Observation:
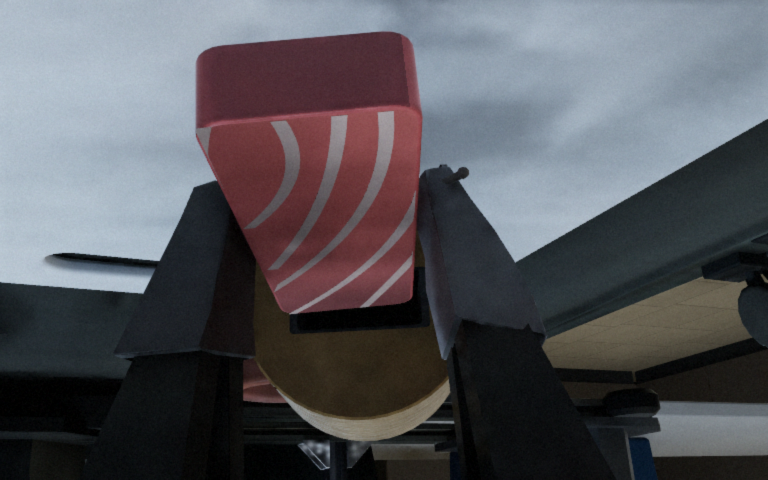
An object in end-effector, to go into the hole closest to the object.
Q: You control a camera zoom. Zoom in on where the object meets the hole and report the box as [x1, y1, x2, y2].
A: [150, 20, 540, 410]
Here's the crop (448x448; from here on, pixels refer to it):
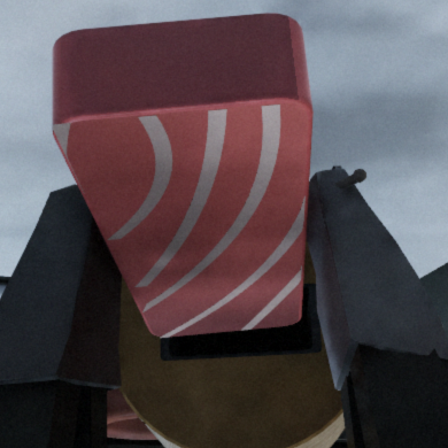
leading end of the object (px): [224, 304]
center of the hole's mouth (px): [239, 321]
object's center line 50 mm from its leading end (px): [199, 177]
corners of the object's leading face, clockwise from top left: [154, 282], [291, 270], [297, 326], [156, 339]
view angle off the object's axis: 19°
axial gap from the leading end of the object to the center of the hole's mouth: 22 mm
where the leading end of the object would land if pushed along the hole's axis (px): [232, 336]

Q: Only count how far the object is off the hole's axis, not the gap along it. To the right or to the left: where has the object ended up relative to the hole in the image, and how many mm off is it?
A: To the left, 2 mm

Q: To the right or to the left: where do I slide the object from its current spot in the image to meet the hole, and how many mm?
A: To the right, 2 mm

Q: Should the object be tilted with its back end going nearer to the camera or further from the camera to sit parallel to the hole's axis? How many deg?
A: nearer, 1°

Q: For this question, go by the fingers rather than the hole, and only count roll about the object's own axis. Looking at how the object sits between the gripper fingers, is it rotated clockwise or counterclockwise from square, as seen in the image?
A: Counterclockwise

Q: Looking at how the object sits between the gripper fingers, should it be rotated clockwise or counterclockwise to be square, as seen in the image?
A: Clockwise

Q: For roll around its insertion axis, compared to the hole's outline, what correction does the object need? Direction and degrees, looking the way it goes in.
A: Clockwise 3°

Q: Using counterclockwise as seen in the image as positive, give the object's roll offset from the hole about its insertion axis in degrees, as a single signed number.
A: 3

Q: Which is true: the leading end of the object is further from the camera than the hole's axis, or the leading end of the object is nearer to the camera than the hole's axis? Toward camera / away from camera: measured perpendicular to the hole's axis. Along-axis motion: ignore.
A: nearer

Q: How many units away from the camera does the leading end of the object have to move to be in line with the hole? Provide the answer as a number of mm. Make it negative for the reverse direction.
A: +3

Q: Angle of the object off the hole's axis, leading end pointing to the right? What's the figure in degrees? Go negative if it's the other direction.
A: 0
